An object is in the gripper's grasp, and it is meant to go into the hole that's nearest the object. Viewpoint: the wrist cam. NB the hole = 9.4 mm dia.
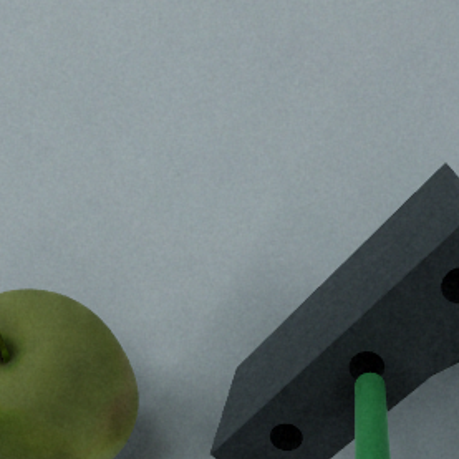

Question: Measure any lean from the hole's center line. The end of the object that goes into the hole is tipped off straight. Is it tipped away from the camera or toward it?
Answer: away
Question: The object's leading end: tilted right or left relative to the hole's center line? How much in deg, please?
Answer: left, 1°
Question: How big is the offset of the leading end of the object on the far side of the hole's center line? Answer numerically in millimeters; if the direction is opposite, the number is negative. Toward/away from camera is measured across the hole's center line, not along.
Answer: 2.7
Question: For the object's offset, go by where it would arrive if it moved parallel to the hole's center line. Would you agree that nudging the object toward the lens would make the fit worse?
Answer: No
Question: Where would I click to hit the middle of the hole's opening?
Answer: (366, 367)
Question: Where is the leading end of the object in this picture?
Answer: (369, 386)
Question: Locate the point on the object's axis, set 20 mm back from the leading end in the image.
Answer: (371, 426)
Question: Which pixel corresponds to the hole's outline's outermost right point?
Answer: (384, 367)
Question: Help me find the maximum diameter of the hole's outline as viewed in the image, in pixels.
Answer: 36 px
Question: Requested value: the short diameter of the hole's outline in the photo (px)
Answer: 31 px
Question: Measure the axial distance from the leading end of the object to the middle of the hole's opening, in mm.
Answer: 5.2 mm
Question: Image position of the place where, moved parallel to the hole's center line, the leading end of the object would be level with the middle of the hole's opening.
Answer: (369, 376)
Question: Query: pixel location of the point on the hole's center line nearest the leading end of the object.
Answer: (366, 377)
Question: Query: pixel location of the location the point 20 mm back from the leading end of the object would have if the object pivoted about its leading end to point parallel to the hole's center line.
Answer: (370, 428)
